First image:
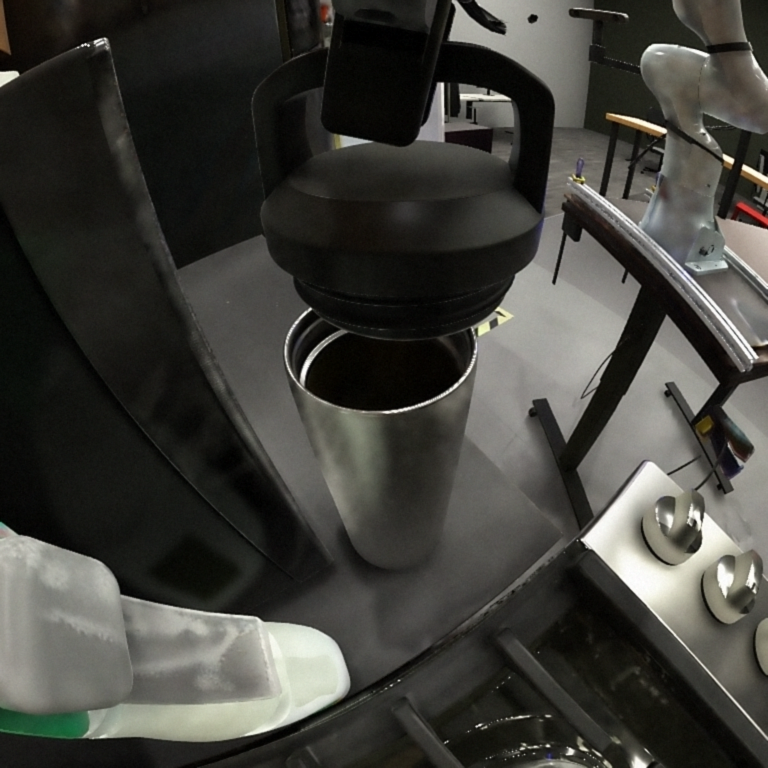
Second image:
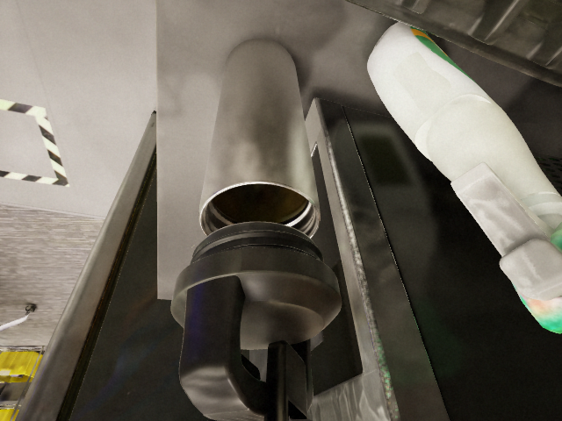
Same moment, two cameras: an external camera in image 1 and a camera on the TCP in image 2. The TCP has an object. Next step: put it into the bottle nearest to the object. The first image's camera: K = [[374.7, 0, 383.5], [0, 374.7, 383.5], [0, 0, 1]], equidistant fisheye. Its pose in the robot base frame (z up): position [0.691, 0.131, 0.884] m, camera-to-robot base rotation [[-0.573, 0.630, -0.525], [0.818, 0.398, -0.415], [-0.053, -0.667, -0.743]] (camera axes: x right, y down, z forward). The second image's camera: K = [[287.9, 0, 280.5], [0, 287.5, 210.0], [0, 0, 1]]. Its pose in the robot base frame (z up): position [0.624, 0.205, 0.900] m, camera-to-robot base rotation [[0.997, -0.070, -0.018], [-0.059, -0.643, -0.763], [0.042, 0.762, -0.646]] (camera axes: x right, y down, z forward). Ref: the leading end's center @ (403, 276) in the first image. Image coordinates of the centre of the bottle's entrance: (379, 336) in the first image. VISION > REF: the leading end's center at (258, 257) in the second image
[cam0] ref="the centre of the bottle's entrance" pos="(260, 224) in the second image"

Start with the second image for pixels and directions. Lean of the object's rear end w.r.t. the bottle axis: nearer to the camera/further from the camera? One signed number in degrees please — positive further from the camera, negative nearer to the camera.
-1.2

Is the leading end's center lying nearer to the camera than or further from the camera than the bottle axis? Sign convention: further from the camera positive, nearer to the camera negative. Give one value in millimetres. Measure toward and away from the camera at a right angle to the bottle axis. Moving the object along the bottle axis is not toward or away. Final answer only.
-11.6

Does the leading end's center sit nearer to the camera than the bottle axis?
yes

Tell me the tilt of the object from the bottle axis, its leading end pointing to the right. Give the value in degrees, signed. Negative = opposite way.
-0.3

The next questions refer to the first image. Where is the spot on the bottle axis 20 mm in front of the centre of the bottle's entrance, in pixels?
(376, 292)

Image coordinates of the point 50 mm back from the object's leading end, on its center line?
(400, 112)

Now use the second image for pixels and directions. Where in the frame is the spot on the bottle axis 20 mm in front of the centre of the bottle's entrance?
(260, 252)

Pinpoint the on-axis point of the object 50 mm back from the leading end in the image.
(257, 364)

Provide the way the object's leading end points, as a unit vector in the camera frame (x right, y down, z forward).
[-0.05, -0.75, 0.66]

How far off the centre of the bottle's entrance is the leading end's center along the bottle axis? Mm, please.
30.3 mm

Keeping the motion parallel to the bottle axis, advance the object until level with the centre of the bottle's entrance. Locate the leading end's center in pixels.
(258, 212)

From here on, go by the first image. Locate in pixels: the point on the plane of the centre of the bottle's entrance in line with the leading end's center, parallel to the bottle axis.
(405, 348)
